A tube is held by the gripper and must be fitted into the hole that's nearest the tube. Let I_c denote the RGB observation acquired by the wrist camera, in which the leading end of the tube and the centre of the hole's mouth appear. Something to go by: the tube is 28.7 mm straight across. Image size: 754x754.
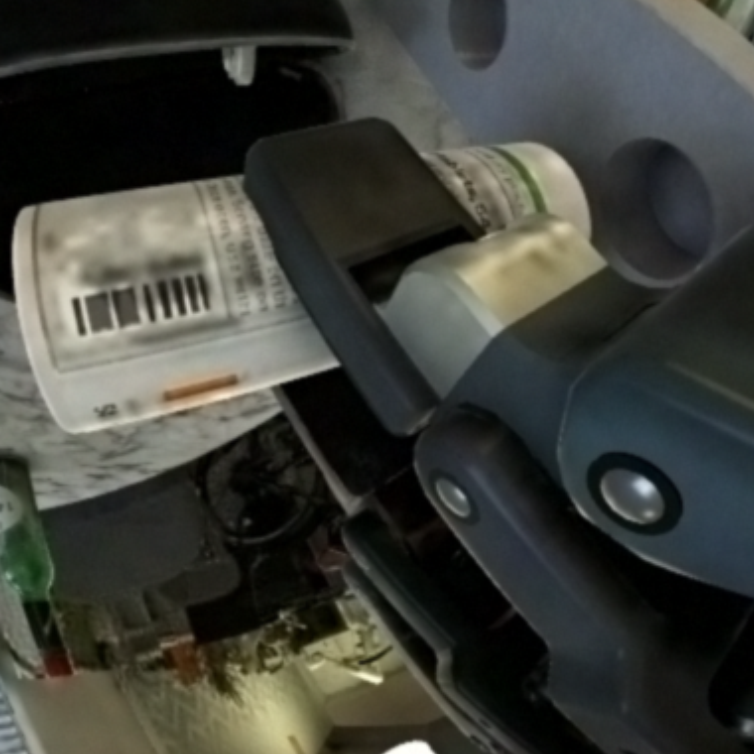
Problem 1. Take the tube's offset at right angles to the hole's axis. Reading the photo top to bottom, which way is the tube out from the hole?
Toward the top
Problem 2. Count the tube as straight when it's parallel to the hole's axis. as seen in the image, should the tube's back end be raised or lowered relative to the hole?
it should be lowered.
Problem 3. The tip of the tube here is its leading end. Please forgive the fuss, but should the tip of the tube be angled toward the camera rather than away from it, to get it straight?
Yes
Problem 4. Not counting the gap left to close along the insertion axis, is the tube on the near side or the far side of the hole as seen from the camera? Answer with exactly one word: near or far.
far
